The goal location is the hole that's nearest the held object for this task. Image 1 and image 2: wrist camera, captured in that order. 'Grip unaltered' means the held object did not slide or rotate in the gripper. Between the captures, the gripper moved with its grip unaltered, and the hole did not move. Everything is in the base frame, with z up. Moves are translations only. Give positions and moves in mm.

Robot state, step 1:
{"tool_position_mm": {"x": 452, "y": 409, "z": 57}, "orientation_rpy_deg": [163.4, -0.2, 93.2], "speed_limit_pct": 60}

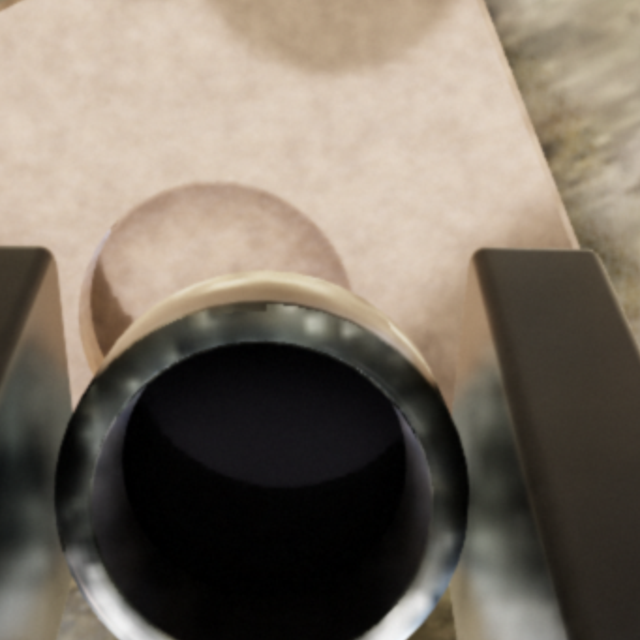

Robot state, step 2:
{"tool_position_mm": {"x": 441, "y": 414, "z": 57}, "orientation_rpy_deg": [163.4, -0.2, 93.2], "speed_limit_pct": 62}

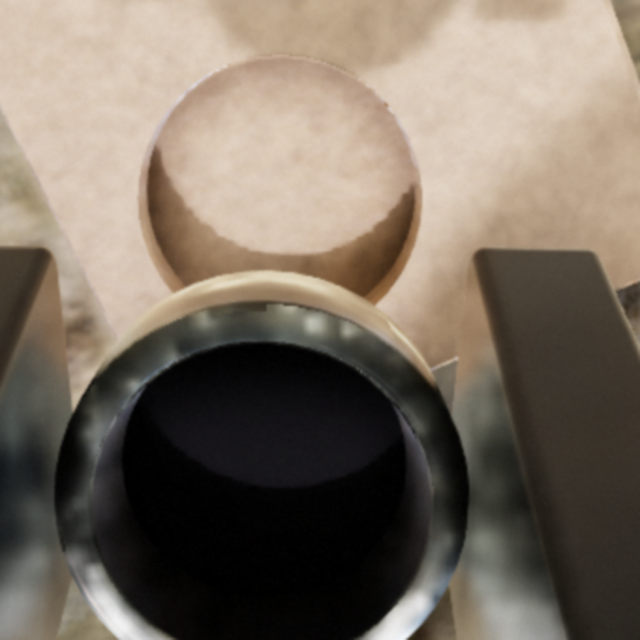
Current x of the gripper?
441 mm
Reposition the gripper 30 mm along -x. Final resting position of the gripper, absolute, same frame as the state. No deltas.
{"x": 411, "y": 414, "z": 57}
